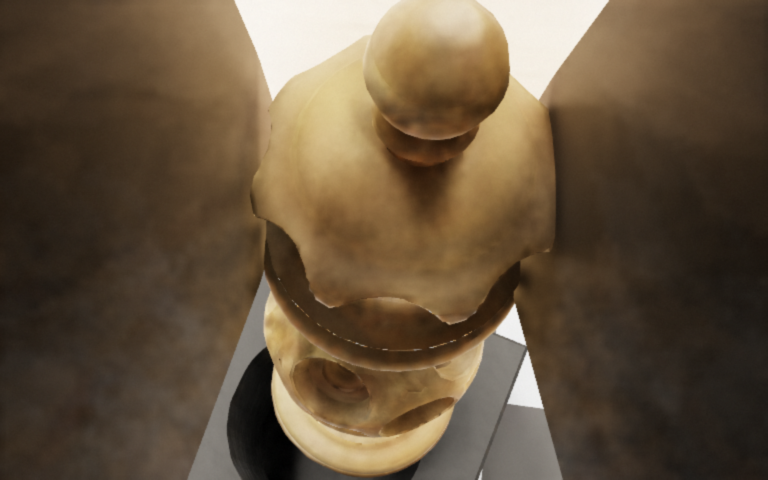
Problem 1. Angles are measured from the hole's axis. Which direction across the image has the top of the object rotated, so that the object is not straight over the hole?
Right
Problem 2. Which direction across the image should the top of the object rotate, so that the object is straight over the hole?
Left
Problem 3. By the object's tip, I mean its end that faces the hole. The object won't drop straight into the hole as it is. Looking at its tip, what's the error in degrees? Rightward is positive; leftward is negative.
-5°
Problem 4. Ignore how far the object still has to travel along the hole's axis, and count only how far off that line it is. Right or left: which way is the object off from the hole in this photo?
It's off to the right.
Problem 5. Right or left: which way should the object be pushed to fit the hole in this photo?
It should be pushed to the left.
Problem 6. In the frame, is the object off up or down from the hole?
up
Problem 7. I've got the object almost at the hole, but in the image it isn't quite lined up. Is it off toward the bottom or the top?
top
